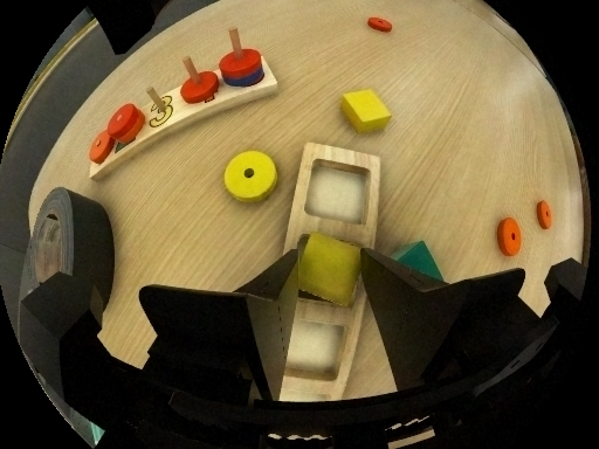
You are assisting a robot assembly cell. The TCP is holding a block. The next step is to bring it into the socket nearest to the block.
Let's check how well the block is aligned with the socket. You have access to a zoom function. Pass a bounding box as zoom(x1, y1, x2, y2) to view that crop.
zoom(260, 200, 400, 340)
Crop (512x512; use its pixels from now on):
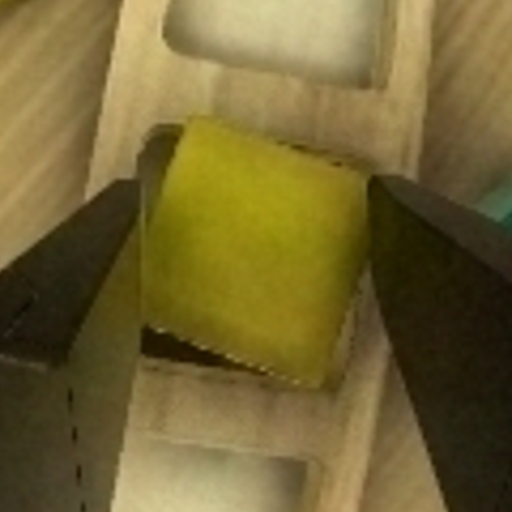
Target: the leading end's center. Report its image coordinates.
[247, 256]
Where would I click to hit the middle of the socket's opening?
[245, 260]
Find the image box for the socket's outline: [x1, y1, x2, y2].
[99, 117, 381, 397]
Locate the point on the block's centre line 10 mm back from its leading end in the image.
[255, 247]
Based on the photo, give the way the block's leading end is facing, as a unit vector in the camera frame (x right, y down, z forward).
[0.03, 0.33, 0.94]
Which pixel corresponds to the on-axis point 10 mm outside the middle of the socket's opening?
[253, 261]
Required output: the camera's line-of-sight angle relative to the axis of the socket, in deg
7 degrees
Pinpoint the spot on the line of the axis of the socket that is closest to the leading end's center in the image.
[247, 260]
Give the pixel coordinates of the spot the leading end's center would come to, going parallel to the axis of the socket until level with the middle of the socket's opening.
[245, 255]
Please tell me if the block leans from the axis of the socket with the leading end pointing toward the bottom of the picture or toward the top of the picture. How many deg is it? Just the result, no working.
Down, 8 degrees
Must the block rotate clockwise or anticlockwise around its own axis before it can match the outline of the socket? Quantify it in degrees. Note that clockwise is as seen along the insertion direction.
Anticlockwise, 12 degrees
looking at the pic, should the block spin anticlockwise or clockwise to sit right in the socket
anticlockwise
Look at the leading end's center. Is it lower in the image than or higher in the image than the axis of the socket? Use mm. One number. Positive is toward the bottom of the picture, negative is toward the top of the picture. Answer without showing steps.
-1
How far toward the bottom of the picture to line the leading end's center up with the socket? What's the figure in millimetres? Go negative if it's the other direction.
1
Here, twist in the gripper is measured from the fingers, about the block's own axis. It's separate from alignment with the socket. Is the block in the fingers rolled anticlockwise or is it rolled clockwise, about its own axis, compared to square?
Clockwise
